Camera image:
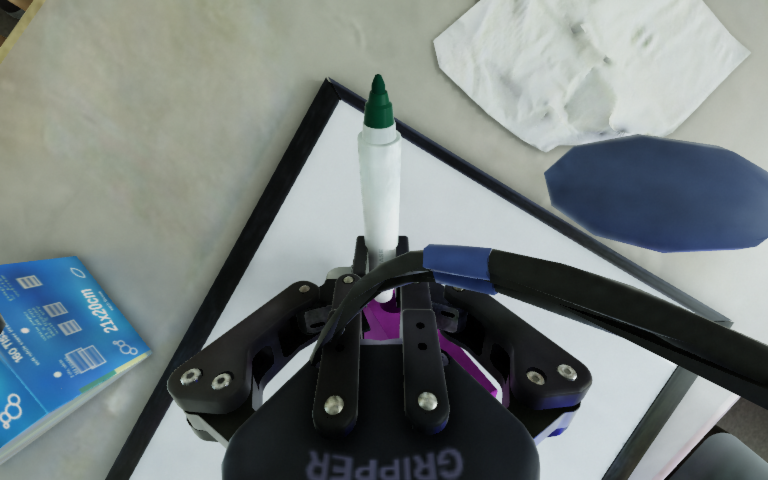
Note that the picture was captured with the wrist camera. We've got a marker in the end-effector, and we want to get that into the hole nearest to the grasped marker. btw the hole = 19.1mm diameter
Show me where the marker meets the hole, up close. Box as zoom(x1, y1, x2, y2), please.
zoom(320, 200, 470, 350)
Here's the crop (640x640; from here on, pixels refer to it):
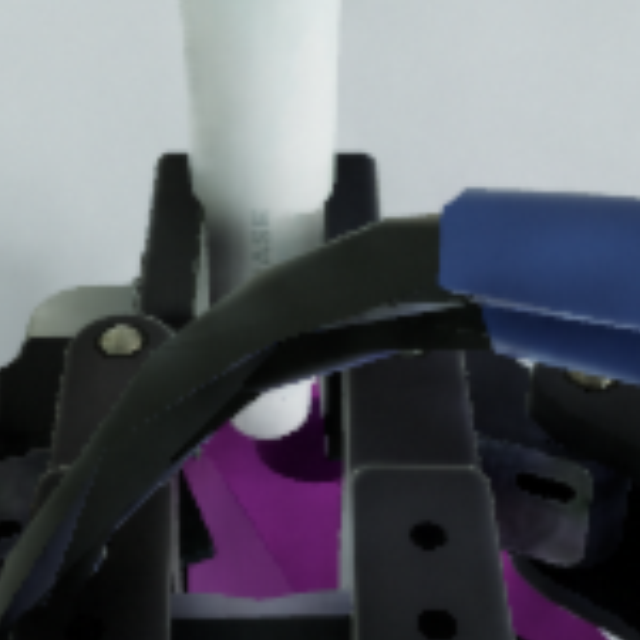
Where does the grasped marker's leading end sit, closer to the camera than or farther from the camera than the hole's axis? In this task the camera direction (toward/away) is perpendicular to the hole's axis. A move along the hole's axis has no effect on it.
farther
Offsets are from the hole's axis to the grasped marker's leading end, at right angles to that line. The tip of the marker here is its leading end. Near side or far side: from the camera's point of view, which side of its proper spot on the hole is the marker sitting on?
Far side
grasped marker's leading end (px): (266, 404)
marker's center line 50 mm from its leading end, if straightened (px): (263, 120)
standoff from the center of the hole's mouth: 3.2 mm
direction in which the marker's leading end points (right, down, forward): [0.01, 0.69, 0.72]
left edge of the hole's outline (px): (253, 438)
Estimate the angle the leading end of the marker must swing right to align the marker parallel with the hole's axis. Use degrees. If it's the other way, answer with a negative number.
0
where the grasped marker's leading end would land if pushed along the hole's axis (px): (266, 420)
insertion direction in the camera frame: [0.01, 0.87, 0.50]
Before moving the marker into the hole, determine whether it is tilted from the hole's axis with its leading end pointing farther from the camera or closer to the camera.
farther
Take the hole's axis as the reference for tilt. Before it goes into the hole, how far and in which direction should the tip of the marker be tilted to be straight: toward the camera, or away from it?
16° toward the camera
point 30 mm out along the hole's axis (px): (317, 278)
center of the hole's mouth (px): (315, 438)
